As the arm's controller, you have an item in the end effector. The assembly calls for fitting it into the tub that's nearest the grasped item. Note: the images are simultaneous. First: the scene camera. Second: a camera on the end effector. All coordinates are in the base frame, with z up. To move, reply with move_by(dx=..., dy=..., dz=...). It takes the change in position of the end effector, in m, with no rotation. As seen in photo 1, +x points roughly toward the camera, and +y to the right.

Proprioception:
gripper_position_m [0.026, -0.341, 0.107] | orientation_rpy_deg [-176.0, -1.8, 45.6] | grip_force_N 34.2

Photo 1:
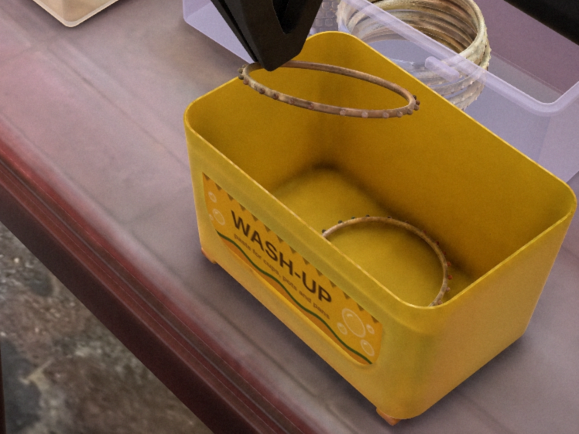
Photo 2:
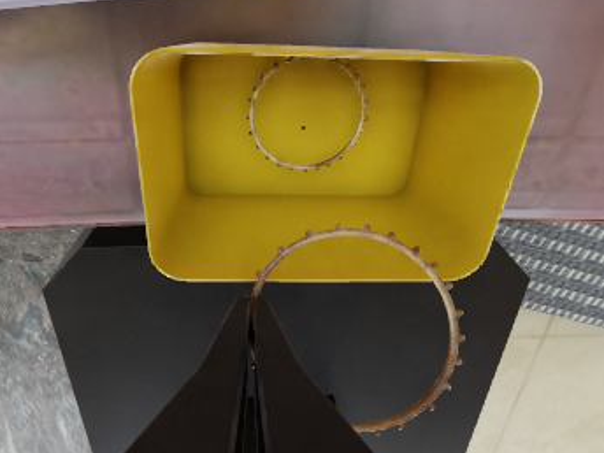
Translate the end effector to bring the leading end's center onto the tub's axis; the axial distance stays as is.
move_by(dx=-0.017, dy=0.018, dz=0.000)
